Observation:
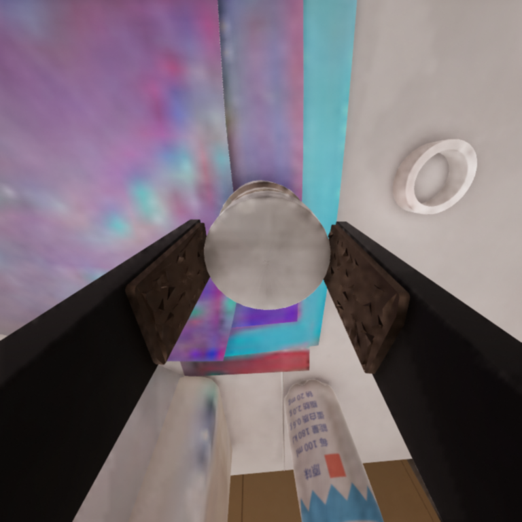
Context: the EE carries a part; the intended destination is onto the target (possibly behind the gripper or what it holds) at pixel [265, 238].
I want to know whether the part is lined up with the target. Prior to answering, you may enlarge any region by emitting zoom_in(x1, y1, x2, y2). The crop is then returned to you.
zoom_in(190, 120, 370, 300)
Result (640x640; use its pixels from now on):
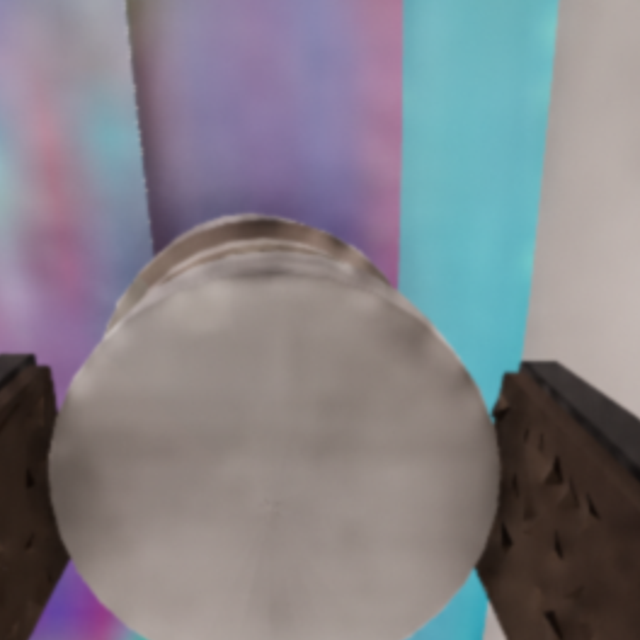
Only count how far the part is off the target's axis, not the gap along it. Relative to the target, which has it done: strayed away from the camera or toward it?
away
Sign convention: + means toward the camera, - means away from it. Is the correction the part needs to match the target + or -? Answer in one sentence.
The correction is +.
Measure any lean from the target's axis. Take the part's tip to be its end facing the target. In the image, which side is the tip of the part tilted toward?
Right
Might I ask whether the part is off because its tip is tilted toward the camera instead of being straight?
Yes
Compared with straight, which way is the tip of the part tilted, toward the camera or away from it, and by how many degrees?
Toward the camera, 3°
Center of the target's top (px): (267, 420)
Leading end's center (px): (273, 451)
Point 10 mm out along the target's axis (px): (272, 444)
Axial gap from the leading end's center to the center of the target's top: 6.7 mm
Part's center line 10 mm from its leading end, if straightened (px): (279, 481)
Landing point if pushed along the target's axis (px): (269, 435)
